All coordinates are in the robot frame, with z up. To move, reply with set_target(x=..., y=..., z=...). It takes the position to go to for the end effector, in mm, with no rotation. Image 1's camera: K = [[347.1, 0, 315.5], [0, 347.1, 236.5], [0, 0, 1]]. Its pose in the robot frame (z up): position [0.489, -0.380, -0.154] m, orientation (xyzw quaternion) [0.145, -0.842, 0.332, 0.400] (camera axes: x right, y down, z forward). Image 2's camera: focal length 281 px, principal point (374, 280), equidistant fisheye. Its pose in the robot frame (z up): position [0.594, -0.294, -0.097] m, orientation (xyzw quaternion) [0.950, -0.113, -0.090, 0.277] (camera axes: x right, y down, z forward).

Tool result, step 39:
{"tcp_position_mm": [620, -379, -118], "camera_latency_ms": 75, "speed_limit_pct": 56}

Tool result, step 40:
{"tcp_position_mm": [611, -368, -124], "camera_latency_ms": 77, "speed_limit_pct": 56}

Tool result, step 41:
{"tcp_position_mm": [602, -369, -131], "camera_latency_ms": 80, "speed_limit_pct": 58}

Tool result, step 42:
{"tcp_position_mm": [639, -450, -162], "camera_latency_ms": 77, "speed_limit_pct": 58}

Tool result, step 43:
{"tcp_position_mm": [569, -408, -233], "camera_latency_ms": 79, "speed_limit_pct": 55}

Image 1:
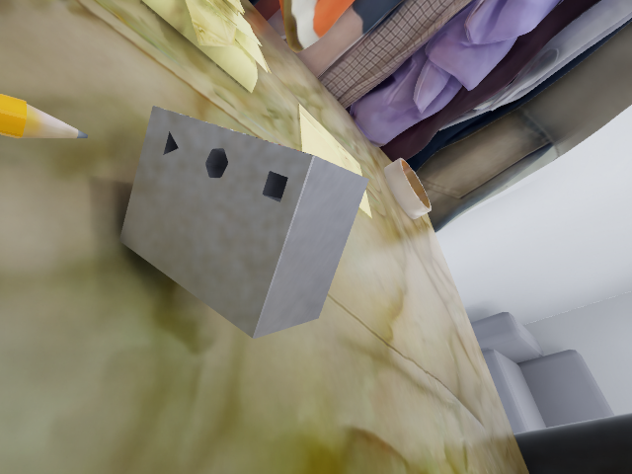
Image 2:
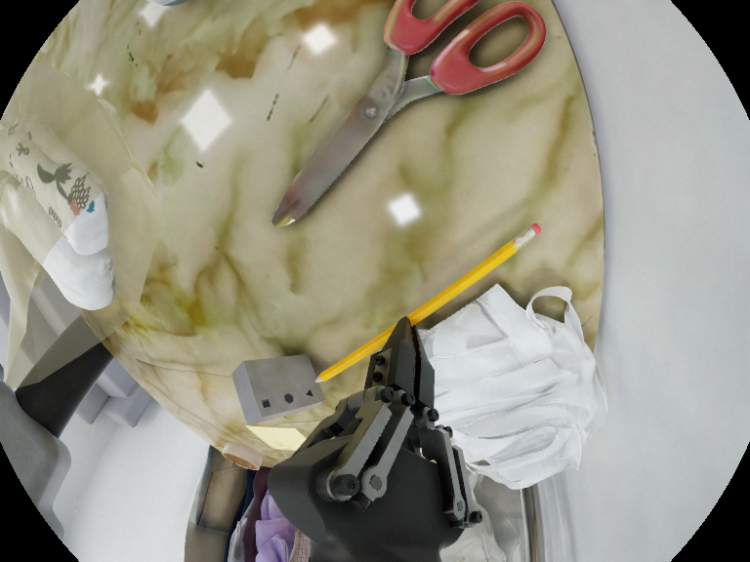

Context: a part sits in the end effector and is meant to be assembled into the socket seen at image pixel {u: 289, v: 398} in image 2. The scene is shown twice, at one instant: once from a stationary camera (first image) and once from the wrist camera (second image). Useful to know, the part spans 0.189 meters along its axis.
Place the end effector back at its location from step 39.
set_target(x=620, y=-379, z=-118)
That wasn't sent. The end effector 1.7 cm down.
set_target(x=569, y=-408, z=-250)
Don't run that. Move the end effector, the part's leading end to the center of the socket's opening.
set_target(x=542, y=-419, z=-225)
